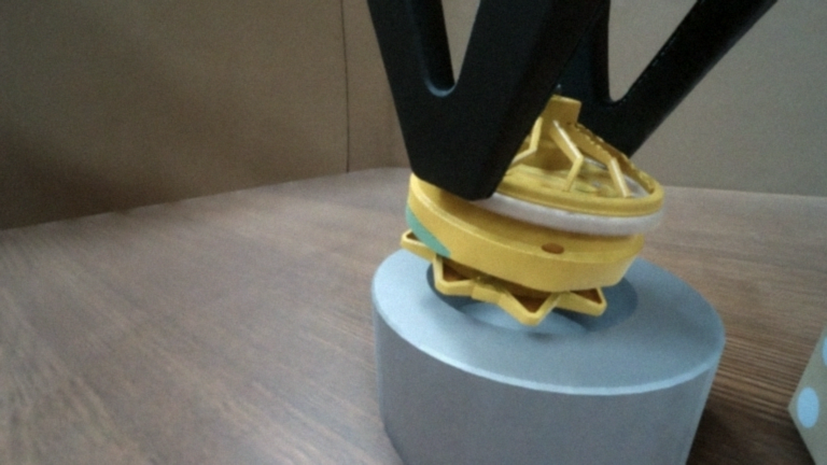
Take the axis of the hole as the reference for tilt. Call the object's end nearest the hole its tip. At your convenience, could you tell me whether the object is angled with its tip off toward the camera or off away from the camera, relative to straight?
Away
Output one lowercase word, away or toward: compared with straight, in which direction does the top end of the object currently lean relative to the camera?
toward
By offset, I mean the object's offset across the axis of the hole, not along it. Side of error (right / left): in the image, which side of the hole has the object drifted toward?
Left
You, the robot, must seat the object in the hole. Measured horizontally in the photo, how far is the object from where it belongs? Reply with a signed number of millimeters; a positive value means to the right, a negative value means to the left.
-6 mm
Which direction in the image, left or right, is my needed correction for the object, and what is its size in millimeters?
Right, 6 mm
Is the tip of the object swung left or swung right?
It's swung left.
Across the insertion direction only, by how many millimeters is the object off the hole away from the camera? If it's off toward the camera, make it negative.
-7 mm
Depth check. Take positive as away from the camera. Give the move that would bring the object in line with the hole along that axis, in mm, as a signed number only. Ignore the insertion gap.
+7
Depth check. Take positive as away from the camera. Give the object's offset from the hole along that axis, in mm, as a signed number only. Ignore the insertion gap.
-7
